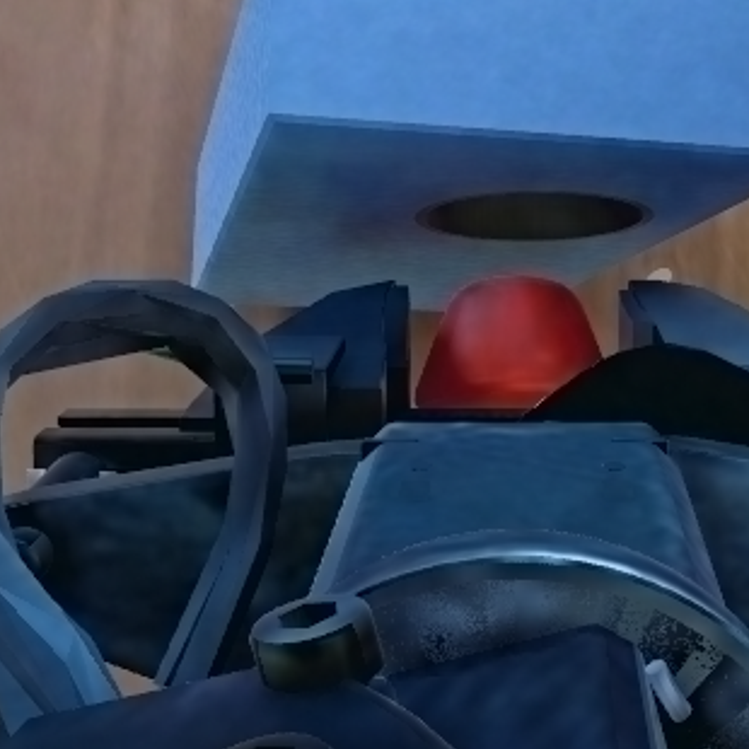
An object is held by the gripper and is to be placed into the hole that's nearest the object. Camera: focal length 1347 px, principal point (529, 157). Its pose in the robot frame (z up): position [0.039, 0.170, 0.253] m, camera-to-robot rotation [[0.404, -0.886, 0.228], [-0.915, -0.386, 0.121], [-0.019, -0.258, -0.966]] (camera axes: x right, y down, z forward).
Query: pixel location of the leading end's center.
(514, 282)
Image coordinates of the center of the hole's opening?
(534, 218)
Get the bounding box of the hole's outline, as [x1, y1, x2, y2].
[424, 193, 643, 240]
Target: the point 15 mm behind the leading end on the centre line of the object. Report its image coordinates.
(515, 395)
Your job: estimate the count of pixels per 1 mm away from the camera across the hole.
1.7
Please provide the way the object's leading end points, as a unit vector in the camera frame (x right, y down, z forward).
[-0.01, -0.94, 0.34]
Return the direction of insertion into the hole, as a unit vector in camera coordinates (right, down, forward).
[-0.01, -0.97, 0.26]
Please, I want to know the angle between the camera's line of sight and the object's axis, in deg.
75°
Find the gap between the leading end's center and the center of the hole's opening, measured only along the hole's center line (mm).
6.9 mm
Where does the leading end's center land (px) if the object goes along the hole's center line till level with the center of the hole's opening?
(514, 231)
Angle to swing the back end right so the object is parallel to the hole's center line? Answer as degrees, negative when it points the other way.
0
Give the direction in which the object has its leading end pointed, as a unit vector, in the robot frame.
[0.91, 0.41, -0.09]
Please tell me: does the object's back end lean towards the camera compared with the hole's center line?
yes
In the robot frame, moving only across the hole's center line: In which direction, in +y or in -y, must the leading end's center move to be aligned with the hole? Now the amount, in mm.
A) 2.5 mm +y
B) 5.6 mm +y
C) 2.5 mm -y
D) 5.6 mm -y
C
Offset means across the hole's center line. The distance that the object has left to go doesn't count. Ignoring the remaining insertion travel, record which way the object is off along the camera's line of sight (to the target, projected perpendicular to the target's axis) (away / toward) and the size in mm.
Away, 7.7 mm
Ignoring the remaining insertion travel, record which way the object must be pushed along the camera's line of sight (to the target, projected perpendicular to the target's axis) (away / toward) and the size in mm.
Toward, 7.7 mm
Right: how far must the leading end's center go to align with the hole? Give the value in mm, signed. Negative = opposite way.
2.6
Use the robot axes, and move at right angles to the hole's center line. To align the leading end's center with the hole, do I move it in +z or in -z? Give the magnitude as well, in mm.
+z, 7.7 mm
